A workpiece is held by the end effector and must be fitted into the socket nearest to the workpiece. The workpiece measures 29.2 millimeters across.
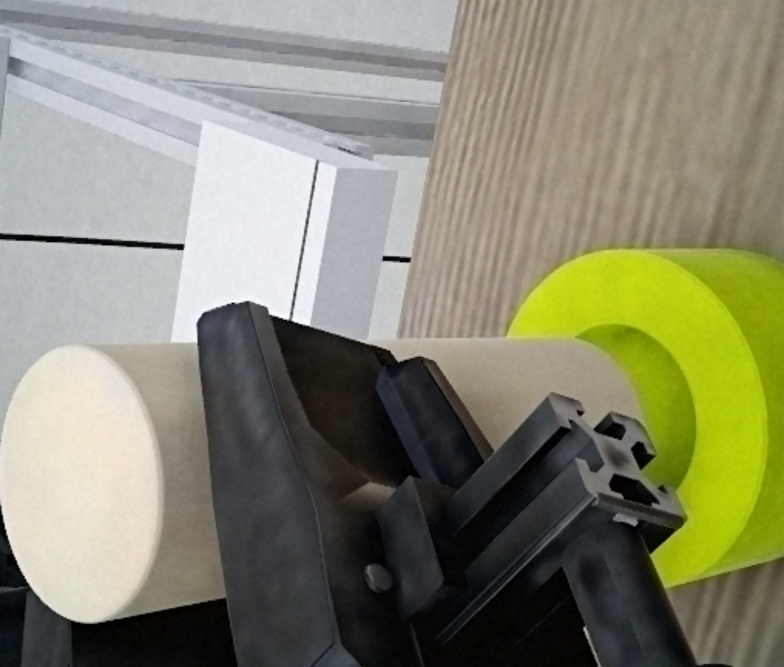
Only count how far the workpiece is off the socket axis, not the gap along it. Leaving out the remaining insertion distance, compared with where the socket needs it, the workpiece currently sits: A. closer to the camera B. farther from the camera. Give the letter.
A
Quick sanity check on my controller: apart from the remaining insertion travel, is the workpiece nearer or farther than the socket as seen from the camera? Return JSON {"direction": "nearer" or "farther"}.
{"direction": "nearer"}
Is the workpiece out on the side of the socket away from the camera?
No
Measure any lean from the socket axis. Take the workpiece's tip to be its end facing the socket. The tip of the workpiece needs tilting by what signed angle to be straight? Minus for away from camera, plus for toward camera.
+6.7°
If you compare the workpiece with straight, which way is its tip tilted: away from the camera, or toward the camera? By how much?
Away from the camera, 6.7 degrees
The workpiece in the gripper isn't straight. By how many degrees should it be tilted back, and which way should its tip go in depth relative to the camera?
6.7°, tip toward the camera
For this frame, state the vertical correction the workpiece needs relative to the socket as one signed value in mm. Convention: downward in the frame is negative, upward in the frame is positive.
+1 mm
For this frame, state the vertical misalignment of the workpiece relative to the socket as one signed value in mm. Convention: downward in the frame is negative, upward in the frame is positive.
-1 mm
